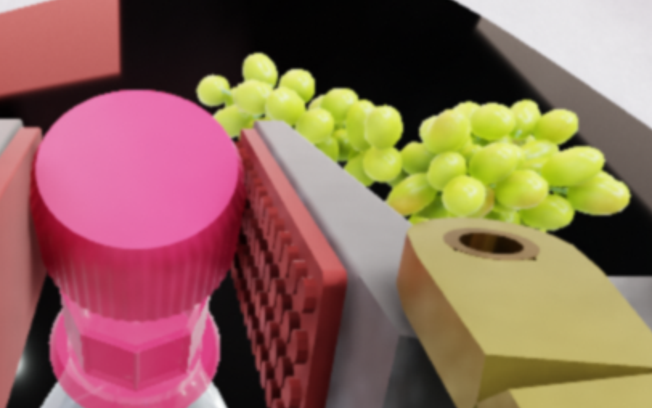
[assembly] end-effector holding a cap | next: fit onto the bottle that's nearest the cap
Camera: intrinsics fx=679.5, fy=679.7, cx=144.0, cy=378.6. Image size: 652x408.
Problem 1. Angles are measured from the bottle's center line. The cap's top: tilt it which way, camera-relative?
Away from the camera.
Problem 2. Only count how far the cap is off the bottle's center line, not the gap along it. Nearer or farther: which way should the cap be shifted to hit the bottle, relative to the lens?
Nearer
